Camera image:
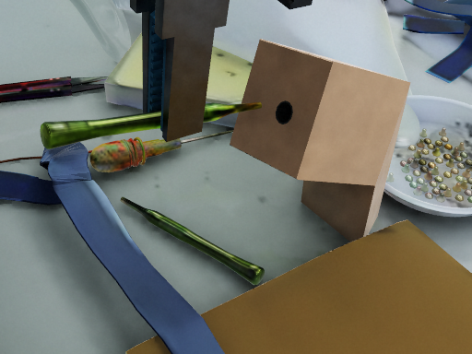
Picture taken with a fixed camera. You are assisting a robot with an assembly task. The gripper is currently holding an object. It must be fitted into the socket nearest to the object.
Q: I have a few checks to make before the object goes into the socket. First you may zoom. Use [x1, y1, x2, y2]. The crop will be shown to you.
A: [190, 50, 310, 170]
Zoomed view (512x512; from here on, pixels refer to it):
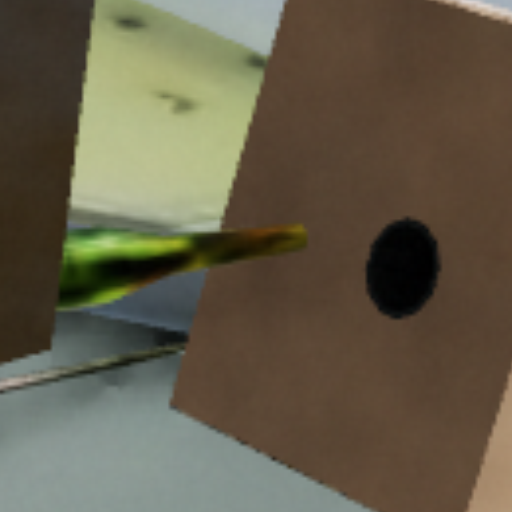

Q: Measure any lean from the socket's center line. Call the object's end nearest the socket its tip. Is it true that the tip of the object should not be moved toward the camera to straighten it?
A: Yes

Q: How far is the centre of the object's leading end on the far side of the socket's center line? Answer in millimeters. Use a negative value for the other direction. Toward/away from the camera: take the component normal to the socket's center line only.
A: 2.4

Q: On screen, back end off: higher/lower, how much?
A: Lower, 14.8°
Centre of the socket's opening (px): [402, 268]
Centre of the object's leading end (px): [298, 236]
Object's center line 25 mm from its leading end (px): [103, 265]
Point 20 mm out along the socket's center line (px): [272, 245]
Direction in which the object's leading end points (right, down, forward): [0.82, -0.18, 0.54]
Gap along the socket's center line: 14.2 mm
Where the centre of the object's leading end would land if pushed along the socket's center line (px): [389, 253]
